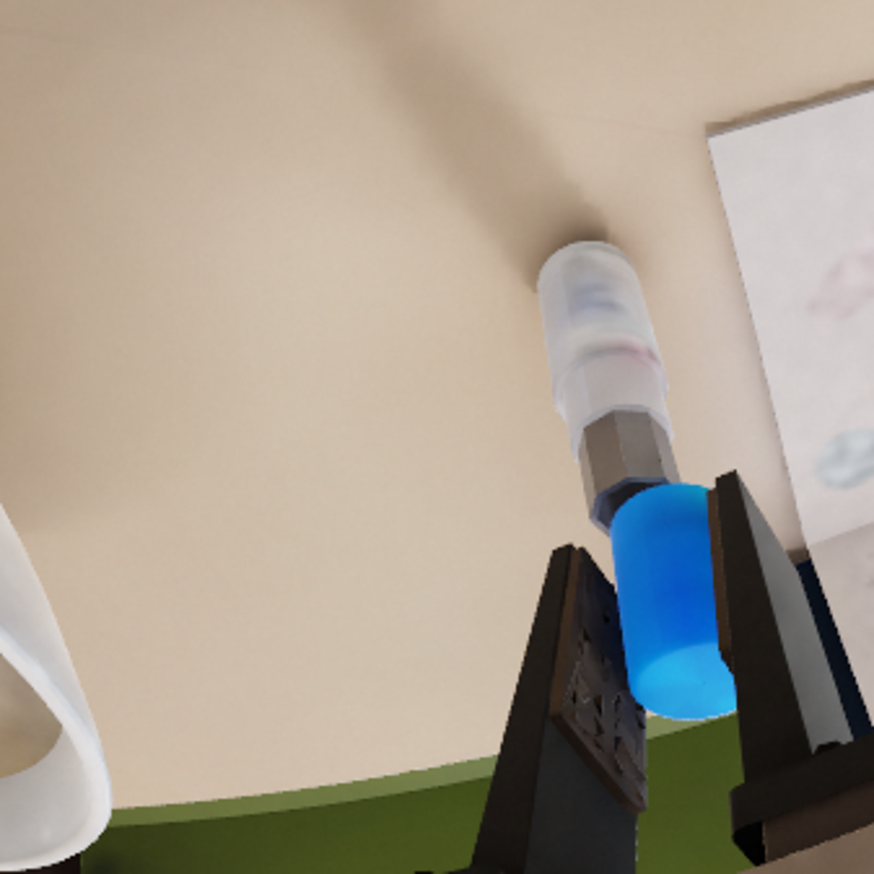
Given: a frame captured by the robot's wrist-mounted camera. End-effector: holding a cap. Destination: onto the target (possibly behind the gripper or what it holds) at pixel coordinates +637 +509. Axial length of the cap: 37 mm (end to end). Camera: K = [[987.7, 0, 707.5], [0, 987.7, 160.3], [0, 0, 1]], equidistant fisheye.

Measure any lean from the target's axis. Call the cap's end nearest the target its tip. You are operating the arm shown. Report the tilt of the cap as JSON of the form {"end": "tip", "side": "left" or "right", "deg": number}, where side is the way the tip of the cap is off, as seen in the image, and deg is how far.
{"end": "tip", "side": "right", "deg": 3.0}

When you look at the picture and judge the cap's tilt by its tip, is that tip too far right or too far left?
The tip is too far right.

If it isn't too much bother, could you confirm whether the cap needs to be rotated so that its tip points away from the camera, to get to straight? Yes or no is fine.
No

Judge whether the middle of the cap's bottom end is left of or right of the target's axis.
Right

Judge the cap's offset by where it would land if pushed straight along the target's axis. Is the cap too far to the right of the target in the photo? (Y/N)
Y

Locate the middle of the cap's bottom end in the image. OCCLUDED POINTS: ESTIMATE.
(673,527)

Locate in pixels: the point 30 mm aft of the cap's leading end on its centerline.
(697,650)

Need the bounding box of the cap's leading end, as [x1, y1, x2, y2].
[609, 482, 734, 569]

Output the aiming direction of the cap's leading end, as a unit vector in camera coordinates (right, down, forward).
[-0.16, -0.41, 0.90]

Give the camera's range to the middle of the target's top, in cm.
19.3 cm

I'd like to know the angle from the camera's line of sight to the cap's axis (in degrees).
46.3°

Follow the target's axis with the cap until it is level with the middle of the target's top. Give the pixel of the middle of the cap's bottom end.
(668,509)

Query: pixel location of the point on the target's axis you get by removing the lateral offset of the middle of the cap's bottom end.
(642,528)
